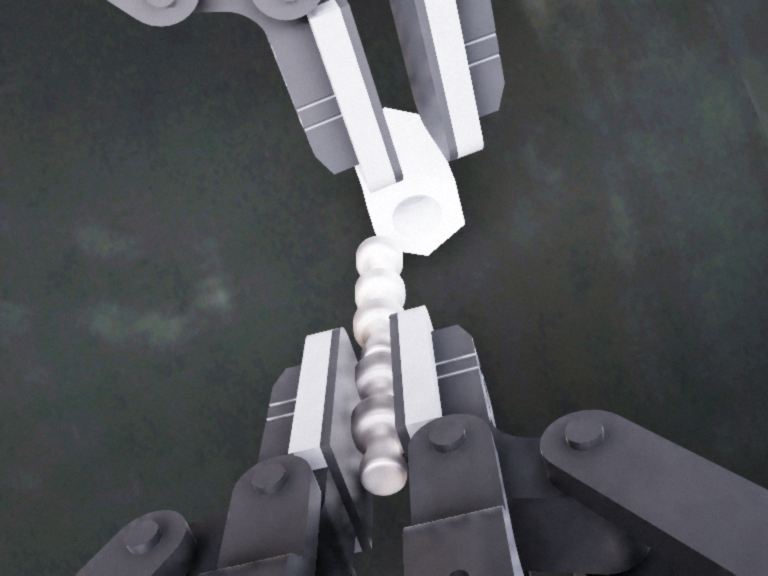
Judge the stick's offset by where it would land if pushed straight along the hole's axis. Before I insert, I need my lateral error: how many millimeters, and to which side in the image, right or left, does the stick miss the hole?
10.9 mm, left
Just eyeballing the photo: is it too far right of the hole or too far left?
It's too far left.
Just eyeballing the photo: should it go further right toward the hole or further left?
It should go further right.
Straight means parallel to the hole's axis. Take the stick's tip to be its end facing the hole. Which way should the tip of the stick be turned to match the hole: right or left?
Left
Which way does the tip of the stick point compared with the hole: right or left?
Right
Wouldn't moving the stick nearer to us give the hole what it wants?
Yes
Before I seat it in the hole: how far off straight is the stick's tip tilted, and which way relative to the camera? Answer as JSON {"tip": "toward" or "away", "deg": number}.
{"tip": "away", "deg": 11}
